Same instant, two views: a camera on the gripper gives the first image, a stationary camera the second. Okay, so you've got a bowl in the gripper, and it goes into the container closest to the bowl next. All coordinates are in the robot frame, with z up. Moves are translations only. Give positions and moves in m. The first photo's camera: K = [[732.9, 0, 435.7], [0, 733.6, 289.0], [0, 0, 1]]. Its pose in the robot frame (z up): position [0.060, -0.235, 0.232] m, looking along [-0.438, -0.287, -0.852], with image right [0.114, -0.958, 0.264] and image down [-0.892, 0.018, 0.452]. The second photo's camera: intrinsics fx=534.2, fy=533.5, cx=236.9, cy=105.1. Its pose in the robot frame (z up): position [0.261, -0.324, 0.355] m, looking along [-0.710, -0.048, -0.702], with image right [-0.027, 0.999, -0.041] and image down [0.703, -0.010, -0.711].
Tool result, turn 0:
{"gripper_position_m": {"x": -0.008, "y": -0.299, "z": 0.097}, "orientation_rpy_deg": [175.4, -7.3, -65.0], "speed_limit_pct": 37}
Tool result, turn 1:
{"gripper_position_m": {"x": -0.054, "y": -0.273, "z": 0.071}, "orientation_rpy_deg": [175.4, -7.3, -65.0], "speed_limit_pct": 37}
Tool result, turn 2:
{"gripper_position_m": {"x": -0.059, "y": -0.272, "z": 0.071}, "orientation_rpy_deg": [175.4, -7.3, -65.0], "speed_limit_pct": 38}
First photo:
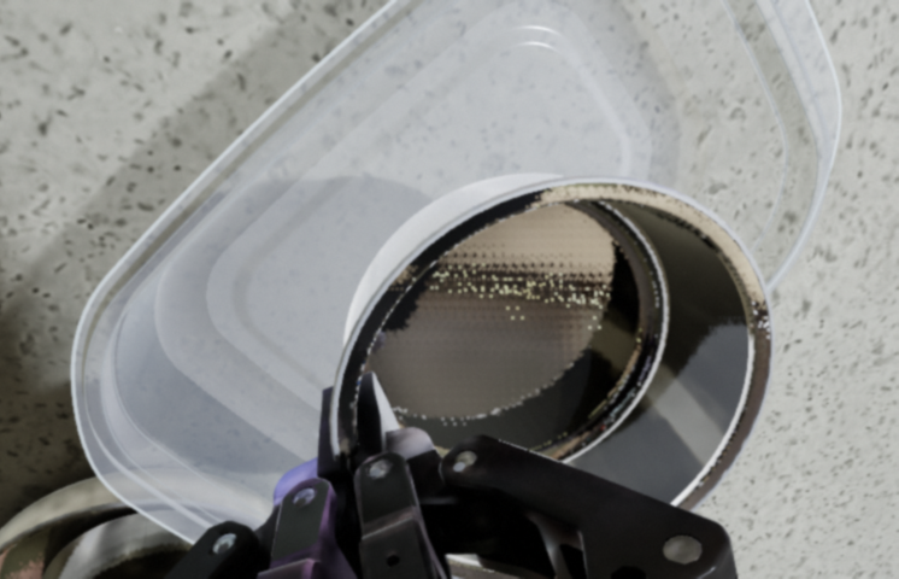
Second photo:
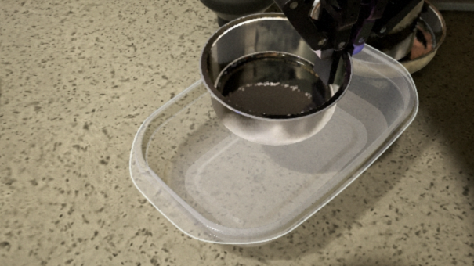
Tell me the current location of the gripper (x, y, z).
{"x": -0.059, "y": -0.272, "z": 0.071}

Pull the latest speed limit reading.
38%

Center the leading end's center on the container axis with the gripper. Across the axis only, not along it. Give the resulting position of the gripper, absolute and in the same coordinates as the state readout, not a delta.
{"x": -0.052, "y": -0.267, "z": 0.071}

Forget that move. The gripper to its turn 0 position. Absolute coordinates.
{"x": -0.008, "y": -0.299, "z": 0.097}
